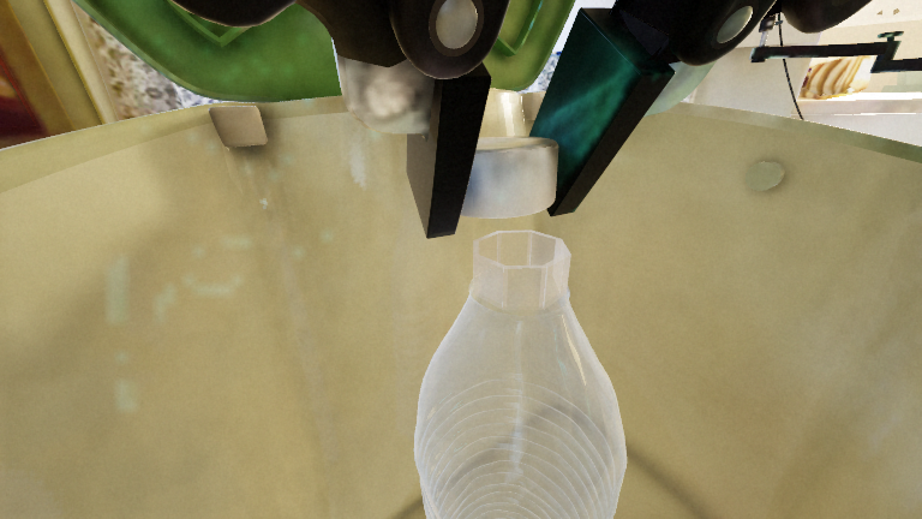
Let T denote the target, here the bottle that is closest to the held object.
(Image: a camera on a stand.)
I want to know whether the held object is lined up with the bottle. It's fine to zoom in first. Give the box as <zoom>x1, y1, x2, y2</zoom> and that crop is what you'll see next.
<zoom>400, 80, 640, 320</zoom>
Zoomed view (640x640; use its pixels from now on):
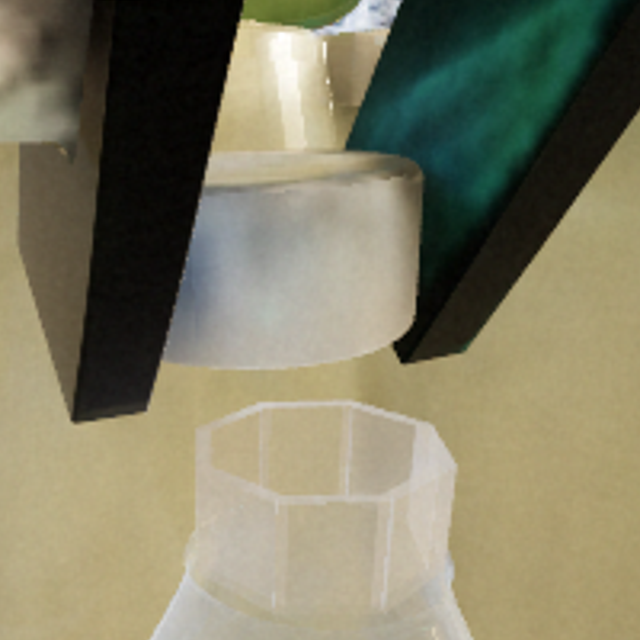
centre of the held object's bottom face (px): (254, 325)
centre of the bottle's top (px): (318, 445)
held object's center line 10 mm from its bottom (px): (254, 213)
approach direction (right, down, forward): [0.04, 0.90, 0.44]
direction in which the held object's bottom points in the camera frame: [0.05, 0.90, 0.43]
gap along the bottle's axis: 8 mm
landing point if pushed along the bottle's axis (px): (253, 410)

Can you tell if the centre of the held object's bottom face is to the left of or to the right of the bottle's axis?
left

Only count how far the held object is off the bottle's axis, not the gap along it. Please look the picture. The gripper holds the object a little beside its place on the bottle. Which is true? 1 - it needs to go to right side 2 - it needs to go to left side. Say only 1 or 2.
1

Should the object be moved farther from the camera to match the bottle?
No

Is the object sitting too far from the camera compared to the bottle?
Yes
